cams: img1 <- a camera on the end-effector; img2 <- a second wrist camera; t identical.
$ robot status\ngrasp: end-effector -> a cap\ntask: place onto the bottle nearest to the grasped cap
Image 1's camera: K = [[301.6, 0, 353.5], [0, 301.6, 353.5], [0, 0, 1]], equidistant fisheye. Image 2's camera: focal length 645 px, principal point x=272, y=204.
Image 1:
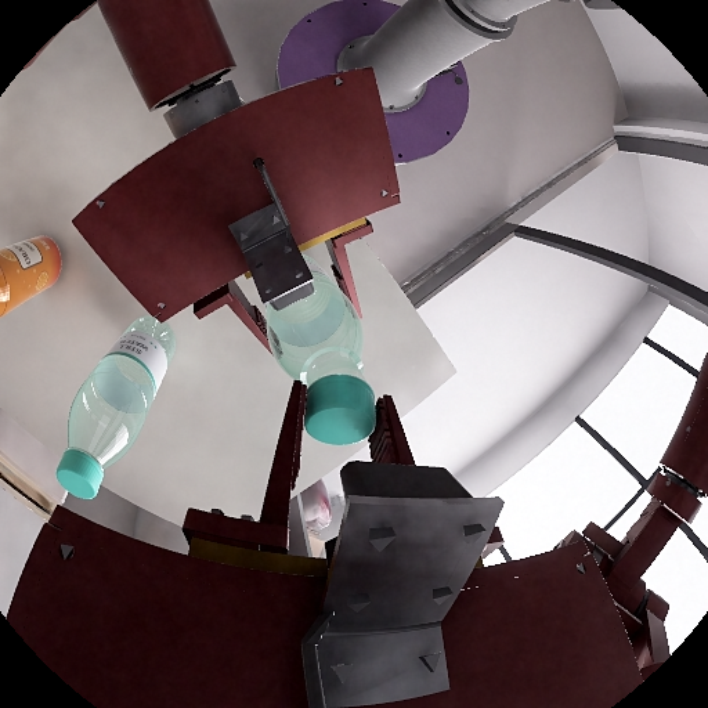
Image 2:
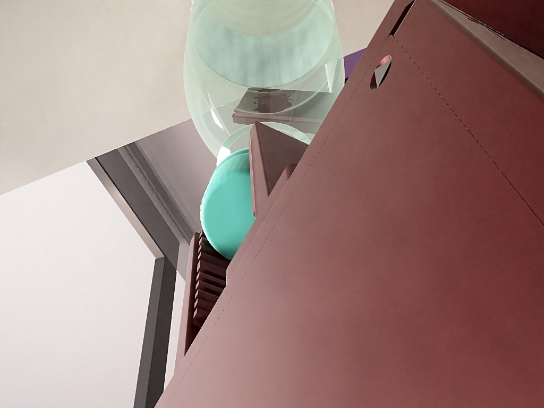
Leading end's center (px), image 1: x=339, y=398
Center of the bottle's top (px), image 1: x=333, y=376
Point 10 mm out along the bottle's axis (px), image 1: x=337, y=387
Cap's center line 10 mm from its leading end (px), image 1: x=339, y=415
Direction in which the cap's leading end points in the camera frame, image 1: [-0.03, -0.66, 0.75]
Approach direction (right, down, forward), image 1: [-0.27, -0.47, 0.84]
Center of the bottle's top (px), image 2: x=267, y=166
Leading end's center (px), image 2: x=261, y=196
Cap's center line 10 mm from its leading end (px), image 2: x=256, y=210
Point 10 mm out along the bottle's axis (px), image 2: x=267, y=186
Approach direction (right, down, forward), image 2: [-0.03, -0.67, 0.74]
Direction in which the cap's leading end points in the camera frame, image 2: [0.12, -0.43, 0.90]
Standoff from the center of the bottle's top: 0.0160 m
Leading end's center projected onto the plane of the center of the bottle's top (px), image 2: x=260, y=164
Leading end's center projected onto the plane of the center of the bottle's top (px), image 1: x=332, y=380
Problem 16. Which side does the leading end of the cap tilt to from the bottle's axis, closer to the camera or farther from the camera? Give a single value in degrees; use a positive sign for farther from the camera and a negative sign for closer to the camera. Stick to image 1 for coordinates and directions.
-8
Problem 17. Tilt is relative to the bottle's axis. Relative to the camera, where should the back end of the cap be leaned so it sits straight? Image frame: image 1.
Toward the camera
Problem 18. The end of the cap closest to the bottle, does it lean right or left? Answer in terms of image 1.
It leans right.
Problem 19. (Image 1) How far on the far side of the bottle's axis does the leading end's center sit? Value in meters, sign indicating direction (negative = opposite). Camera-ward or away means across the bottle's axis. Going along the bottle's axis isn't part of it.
+0.0022
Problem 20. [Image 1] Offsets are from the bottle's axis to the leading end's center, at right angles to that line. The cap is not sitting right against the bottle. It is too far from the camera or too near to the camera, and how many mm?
Too far from the camera, by 2.2 mm.
